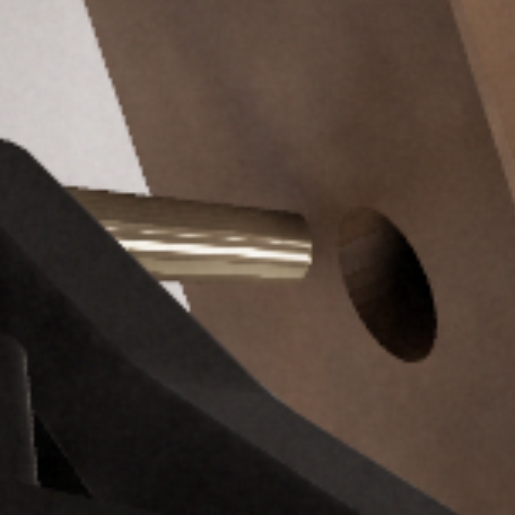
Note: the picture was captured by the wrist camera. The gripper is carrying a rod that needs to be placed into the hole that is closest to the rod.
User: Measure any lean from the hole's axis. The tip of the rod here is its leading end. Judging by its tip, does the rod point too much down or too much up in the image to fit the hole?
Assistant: down
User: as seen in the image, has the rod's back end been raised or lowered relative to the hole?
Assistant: it's been raised.
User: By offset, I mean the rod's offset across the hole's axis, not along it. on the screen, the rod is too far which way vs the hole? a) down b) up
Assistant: b
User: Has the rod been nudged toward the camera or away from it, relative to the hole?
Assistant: Away from it
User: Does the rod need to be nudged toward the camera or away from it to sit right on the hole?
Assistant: Toward it
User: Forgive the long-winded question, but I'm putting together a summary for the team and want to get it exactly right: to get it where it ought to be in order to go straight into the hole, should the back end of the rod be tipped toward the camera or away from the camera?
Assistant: Away
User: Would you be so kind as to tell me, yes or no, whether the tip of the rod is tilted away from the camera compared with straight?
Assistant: Yes
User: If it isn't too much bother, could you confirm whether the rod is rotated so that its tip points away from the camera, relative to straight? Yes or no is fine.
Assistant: Yes
